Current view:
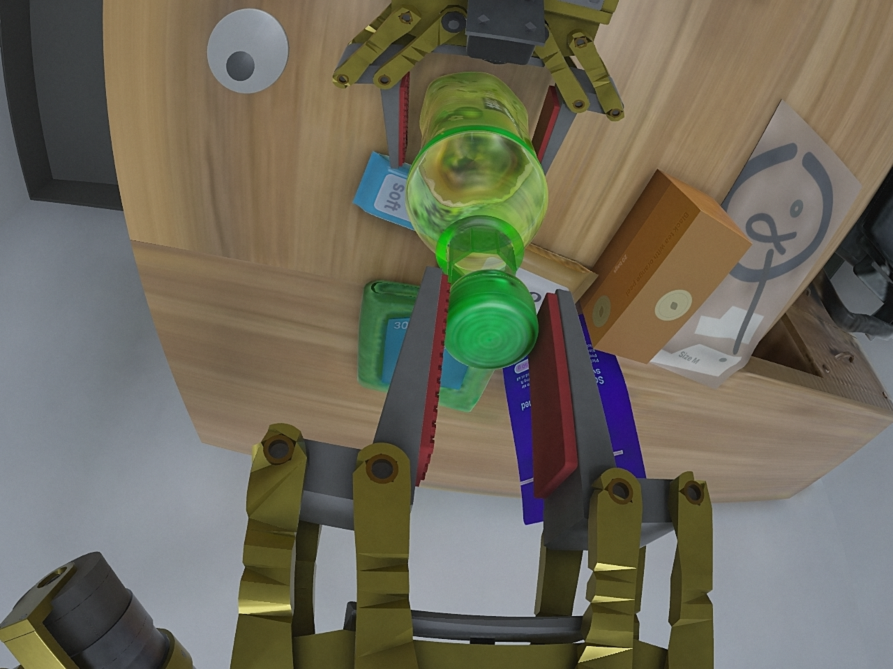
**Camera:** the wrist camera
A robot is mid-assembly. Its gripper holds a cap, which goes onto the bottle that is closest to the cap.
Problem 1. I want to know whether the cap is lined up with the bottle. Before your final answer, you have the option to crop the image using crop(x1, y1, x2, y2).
crop(410, 200, 560, 350)
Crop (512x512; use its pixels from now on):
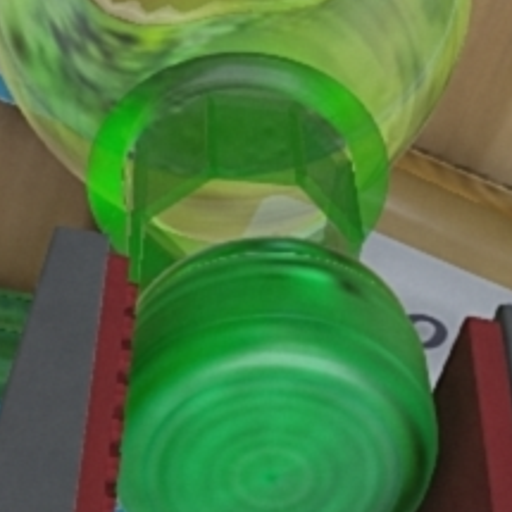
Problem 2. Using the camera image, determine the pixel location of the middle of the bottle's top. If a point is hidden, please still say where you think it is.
[242, 264]
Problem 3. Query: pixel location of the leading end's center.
[267, 357]
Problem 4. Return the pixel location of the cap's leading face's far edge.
[272, 465]
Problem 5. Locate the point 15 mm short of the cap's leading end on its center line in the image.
[271, 461]
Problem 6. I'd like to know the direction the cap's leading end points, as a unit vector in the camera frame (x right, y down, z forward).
[0.05, -0.67, 0.74]
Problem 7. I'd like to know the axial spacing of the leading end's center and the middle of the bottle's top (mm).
9.8 mm
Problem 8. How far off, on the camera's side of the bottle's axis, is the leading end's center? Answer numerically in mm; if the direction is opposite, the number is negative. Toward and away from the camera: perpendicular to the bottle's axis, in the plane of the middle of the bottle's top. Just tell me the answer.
-3.7
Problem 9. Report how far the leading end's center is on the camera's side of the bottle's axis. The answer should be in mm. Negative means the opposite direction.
-3.7
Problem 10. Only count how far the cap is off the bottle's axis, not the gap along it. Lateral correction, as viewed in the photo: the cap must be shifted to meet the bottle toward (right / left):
Left
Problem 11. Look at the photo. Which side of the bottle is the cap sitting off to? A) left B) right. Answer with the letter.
B
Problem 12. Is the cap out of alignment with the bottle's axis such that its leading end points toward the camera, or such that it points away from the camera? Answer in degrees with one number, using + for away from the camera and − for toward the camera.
4
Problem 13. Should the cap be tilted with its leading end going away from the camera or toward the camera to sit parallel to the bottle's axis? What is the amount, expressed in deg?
toward, 4 deg
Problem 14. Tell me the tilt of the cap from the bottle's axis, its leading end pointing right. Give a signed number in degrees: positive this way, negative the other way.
1
